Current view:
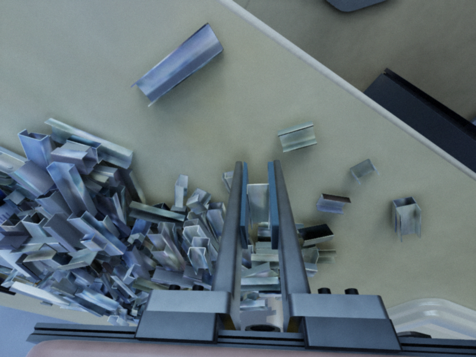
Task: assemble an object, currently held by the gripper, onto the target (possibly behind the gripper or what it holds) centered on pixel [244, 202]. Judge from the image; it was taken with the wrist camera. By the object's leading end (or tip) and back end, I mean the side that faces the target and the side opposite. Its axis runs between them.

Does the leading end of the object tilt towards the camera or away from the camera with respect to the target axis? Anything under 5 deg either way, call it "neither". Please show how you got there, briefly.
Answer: If it were straight, the object would be seen about 48° from end-on
It's seen about 63° from end-on
Its back end leans 63 - 48 = 15° away from the camera, so its leading end points towards the camera
Final answer: Towards
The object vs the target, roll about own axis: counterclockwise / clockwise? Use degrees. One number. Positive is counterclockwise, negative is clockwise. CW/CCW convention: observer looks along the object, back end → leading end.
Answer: -12
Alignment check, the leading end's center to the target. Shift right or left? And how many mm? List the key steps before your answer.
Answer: Leading end at (259, 205), target at (244, 202)
Gap along the axis ≈ 11.0 mm
Pushed straight on, it lands at (259, 193)
Its miss has a component of 14.7 px right
Scale that way ≈ 1.46 px/mm
Offset = 14.7 / 1.46 = 10.1 mm
Final answer: Left, 10.1 mm
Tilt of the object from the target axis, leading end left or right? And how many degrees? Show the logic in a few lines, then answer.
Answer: Leading end at (259, 205)
10 mm back along its center line: (259, 220)
If it were straight, that would be at (259, 217)
The difference has a component of 0.8 px right
At about 1.67 px/mm, that's 0.8 / 1.67 = 0.5 mm
Its back end leans asin(0.5 / 10) = 3° that way, so its leading end points left
Final answer: Left, 3 deg
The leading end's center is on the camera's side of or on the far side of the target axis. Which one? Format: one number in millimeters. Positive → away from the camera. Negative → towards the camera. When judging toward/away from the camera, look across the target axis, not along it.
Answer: -10.3
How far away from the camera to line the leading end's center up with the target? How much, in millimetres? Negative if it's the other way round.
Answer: +10.3
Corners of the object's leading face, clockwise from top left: (246, 184), (269, 183), (268, 221), (251, 221)
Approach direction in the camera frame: [0.08, -0.65, 0.75]
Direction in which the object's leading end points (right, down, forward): [0.03, -0.83, 0.56]
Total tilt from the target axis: 15 deg
